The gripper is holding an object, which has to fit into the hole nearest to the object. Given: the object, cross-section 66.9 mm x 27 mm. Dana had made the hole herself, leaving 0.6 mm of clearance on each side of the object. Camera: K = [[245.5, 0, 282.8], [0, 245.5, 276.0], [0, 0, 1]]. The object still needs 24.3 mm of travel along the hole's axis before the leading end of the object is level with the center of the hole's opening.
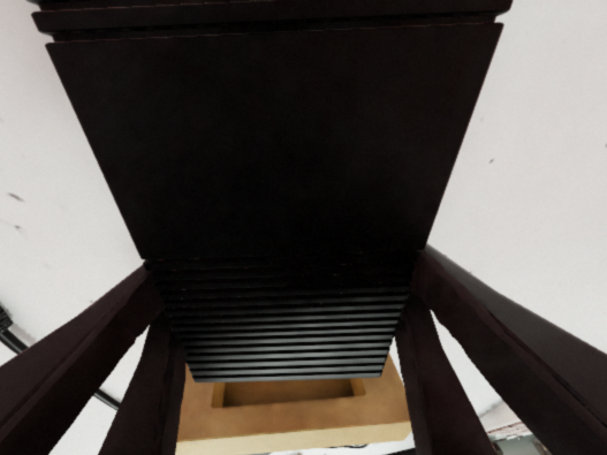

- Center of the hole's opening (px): (286, 371)
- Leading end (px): (286, 350)
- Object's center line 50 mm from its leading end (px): (281, 238)
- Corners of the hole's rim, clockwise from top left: (219, 351), (349, 340), (367, 395), (210, 408)
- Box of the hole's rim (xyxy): [210, 340, 367, 408]
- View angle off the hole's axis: 28.7 deg
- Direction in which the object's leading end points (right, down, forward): [0.03, 0.80, 0.60]
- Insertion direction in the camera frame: [0.04, 0.76, 0.64]
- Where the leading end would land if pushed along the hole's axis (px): (288, 380)
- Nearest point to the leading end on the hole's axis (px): (284, 341)
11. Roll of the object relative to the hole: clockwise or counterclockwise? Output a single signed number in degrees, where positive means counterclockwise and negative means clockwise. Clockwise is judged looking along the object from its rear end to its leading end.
-2.9
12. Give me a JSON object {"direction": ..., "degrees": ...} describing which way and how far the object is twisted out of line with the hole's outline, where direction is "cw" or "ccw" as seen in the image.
{"direction": "cw", "degrees": 2.9}
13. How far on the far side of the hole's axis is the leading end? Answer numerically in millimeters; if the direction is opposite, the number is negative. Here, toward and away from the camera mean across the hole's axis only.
-4
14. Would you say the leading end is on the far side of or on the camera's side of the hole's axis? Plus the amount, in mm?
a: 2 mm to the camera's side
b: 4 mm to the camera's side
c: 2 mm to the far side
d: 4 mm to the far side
b
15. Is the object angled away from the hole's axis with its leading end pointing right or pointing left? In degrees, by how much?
Left, 0.5 deg
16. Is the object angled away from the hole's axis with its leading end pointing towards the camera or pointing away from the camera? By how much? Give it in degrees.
Towards, 3.3 deg
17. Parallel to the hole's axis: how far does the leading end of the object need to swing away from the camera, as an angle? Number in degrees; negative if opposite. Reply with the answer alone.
3.3
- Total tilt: 3.4 deg
